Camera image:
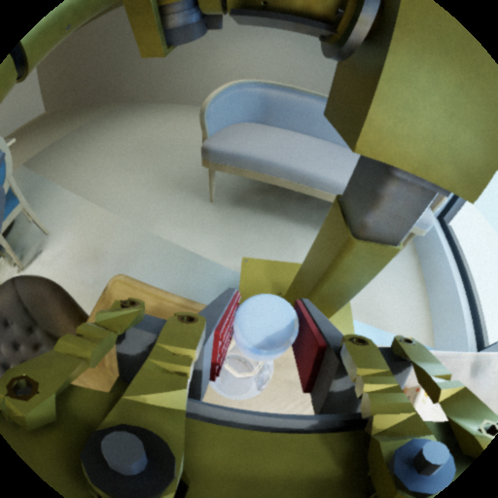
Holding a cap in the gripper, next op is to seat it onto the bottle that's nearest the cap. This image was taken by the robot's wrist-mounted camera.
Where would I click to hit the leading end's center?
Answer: [262, 334]
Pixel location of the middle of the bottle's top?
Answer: [244, 355]
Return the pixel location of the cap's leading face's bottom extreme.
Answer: [263, 361]
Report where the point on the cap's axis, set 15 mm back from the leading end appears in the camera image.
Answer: [265, 326]
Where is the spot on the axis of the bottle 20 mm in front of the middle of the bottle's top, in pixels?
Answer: [248, 349]
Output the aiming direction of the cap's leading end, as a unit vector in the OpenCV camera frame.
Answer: [-0.03, 0.60, 0.80]
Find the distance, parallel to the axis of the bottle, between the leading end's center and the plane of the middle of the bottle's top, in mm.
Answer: Hard to tell from nearly end-on: probably 4 to 19 mm. A look from the side would help.
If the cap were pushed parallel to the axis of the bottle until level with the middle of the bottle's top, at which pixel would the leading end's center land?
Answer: [258, 340]
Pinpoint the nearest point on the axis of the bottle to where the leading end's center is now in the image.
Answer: [247, 350]
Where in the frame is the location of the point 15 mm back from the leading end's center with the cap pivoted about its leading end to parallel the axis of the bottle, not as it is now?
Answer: [267, 326]
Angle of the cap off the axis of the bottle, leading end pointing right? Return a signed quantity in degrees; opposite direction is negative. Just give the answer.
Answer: 5
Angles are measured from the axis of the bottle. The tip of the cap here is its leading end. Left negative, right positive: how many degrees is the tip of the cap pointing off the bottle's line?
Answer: 5°
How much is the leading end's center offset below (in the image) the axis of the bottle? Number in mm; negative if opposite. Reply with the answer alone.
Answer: -9.6
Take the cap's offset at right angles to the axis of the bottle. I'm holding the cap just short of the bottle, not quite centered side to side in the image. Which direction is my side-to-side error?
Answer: Rightward.
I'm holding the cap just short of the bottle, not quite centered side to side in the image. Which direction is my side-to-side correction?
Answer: Leftward.
